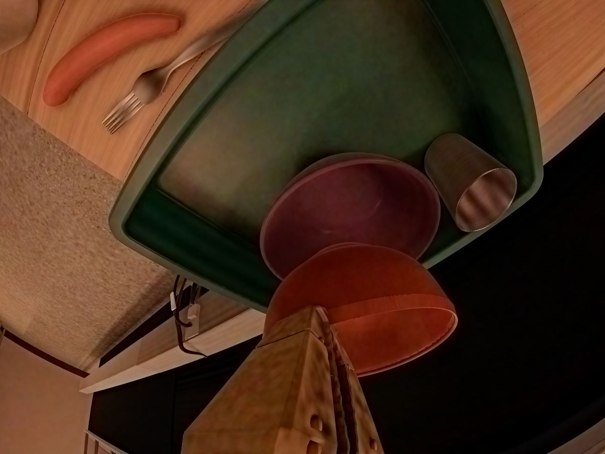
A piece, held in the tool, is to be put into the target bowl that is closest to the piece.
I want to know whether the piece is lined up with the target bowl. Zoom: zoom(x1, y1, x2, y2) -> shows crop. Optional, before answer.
zoom(130, 30, 490, 390)
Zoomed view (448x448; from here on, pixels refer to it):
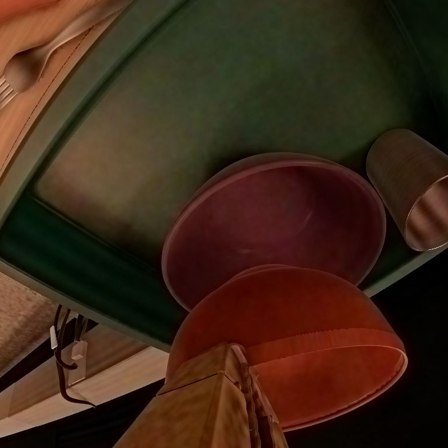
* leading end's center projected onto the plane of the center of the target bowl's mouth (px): (262, 286)
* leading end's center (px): (264, 294)
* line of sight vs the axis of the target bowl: 49°
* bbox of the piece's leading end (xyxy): [218, 262, 309, 319]
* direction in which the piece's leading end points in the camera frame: [-0.10, -0.69, 0.72]
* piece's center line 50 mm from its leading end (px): (279, 357)
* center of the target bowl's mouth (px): (280, 264)
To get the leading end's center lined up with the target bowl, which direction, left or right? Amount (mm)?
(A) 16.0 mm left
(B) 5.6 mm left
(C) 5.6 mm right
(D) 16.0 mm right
D
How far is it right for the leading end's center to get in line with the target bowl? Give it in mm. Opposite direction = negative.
16.0
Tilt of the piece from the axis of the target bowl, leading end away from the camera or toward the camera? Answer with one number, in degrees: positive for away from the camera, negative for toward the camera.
-1
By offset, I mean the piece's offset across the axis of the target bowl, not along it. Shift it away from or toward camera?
Toward
